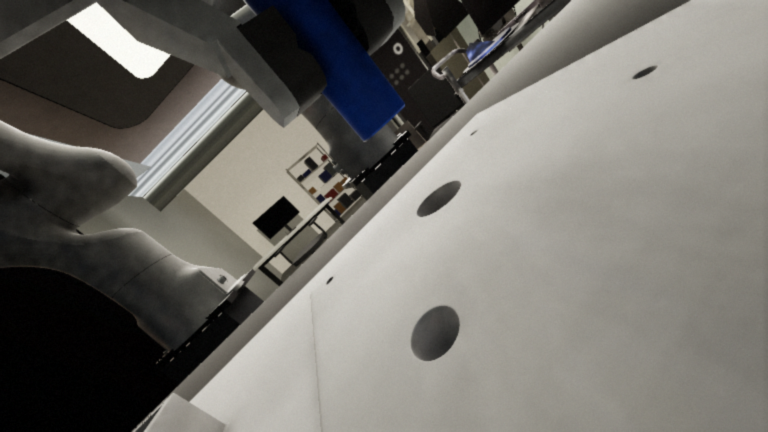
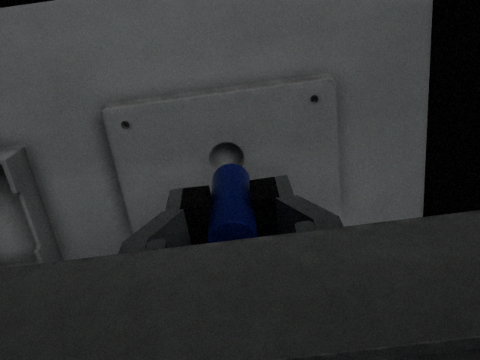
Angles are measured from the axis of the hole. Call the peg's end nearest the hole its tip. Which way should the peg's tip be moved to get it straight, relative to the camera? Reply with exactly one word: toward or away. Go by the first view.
toward
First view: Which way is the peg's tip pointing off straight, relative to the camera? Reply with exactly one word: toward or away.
away
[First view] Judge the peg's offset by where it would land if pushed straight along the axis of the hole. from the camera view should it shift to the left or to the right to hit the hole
to the left
